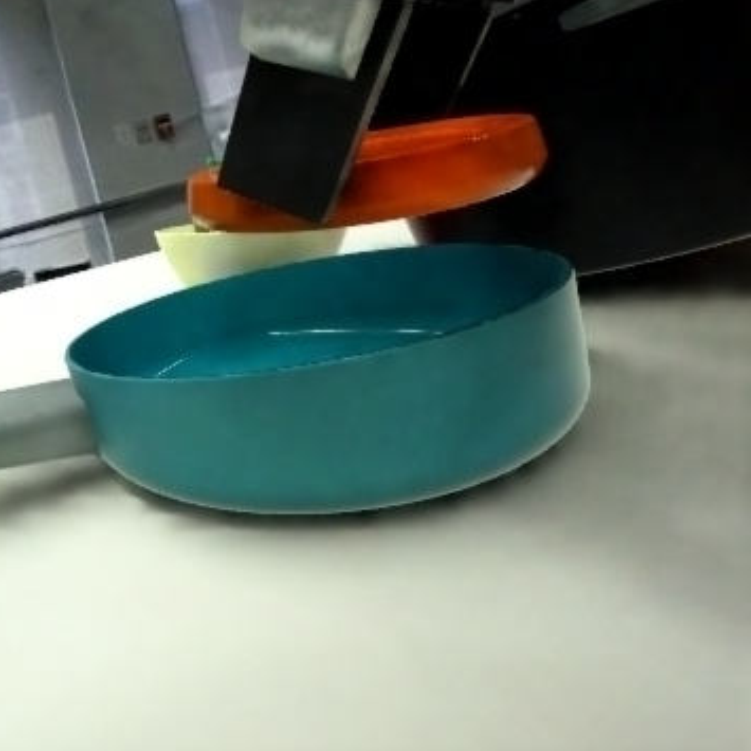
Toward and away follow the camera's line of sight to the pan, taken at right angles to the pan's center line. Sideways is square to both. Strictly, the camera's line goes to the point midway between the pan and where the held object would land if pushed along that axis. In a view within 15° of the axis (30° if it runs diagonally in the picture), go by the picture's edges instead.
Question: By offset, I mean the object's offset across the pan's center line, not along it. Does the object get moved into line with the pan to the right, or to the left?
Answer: left

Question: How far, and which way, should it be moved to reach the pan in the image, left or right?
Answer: 20.2 mm left

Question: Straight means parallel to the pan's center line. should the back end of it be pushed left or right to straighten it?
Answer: left

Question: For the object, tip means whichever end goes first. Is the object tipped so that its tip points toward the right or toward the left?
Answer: Its tip points toward the left.

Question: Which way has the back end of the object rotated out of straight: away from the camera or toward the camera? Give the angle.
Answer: Toward the camera, 7°
